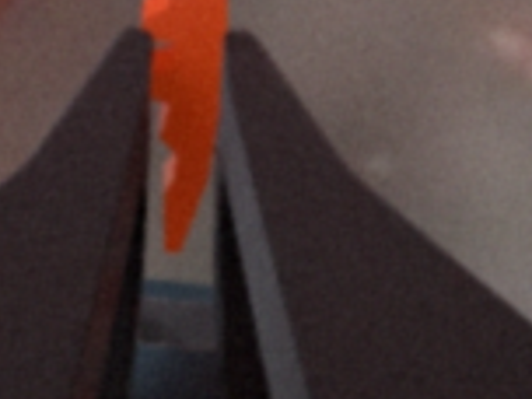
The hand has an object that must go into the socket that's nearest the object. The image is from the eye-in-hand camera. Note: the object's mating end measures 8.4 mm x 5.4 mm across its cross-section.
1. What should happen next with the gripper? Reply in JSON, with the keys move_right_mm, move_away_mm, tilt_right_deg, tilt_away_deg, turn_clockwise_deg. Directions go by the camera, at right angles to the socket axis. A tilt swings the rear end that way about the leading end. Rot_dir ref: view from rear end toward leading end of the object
{"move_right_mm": 3.2, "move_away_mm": 0.3, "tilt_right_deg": 4, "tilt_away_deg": 0, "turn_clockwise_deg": 1}
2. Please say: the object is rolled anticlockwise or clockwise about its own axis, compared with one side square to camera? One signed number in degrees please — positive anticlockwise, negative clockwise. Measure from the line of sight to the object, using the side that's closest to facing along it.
+2
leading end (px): (173, 238)
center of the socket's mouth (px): (186, 324)
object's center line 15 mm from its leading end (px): (181, 125)
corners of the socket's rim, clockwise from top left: (141, 298), (231, 307), (233, 351), (138, 341)
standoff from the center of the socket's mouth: 13 mm
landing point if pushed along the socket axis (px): (159, 321)
